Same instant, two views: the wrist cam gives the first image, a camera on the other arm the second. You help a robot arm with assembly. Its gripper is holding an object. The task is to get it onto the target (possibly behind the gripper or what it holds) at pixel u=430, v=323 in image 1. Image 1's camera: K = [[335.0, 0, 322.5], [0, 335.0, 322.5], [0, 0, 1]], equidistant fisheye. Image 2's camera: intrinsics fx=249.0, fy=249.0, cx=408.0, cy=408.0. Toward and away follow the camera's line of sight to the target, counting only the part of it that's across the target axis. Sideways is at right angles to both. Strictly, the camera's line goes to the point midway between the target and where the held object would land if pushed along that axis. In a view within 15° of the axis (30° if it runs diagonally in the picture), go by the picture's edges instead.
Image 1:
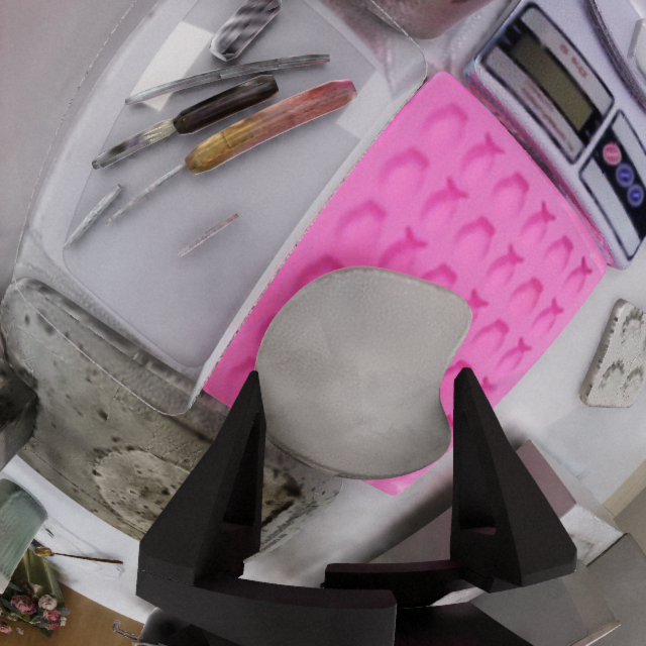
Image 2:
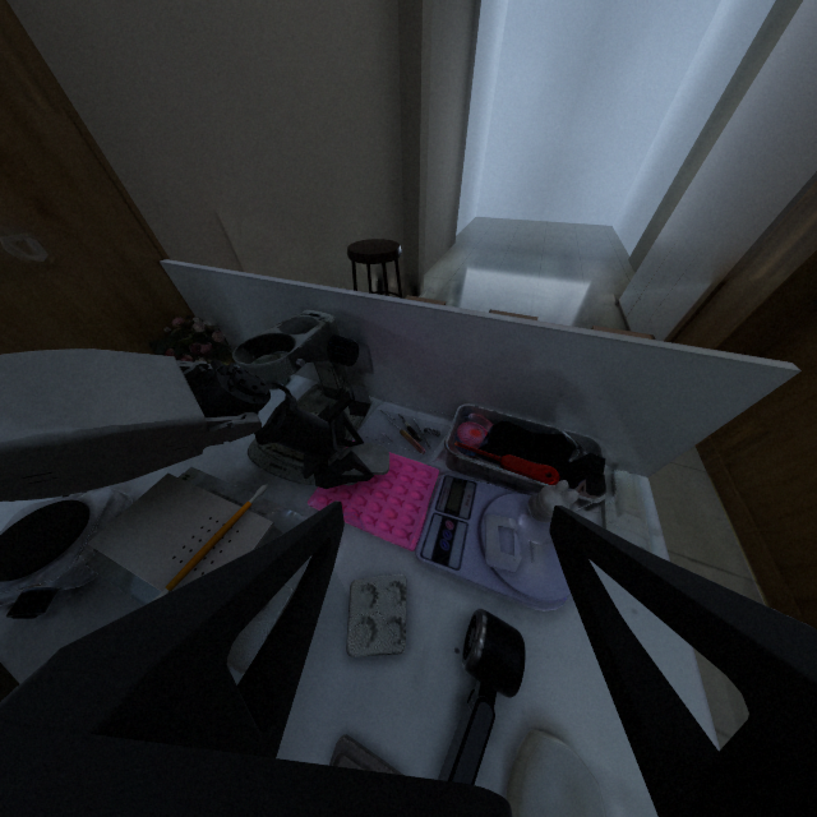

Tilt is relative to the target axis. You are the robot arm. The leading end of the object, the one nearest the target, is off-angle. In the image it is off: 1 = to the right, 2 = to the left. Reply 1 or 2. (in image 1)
1
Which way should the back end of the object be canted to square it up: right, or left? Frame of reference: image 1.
It should be canted right.
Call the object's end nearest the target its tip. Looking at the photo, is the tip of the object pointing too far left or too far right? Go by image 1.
It's pointing too far right.
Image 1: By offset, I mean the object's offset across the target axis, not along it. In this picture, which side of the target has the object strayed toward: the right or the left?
It has strayed toward the left.
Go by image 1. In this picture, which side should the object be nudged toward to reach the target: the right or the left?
It should be nudged toward the right.
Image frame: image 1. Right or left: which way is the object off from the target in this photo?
It's off to the left.
